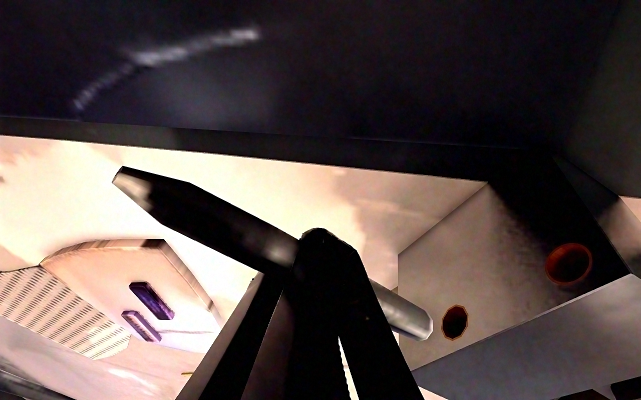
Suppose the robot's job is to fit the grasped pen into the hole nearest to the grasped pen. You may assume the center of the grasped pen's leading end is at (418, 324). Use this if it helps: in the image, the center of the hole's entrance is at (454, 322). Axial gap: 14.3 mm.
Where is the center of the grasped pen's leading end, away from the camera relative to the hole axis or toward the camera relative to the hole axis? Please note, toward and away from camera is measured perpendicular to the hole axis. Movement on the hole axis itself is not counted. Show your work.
Leading end at (418, 324), hole at (454, 322)
Gap along the axis ≈ 14.3 mm
Pushed straight in, it lands at (454, 342)
Its miss has a component of 8.0 px toward the camera
Scale that way ≈ 2.27 px/mm
Offset = 8.0 / 2.27 = 3.5 mm
So: Toward
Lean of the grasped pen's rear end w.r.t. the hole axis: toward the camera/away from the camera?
Toward
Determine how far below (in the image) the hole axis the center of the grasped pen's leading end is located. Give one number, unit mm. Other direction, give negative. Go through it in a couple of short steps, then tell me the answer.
Leading end at (418, 324), hole at (454, 322)
Gap along the axis ≈ 14.3 mm
Pushed straight in, it lands at (454, 342)
Its miss has a component of 18.5 px down in the image
Scale that way ≈ 3.15 px/mm
Offset = 18.5 / 3.15 = 5.9 mm
So: 5.9
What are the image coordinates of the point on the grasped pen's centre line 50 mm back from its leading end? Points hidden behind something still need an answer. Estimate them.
(307, 269)
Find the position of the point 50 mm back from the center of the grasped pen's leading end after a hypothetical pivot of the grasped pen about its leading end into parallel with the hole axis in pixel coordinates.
(274, 253)
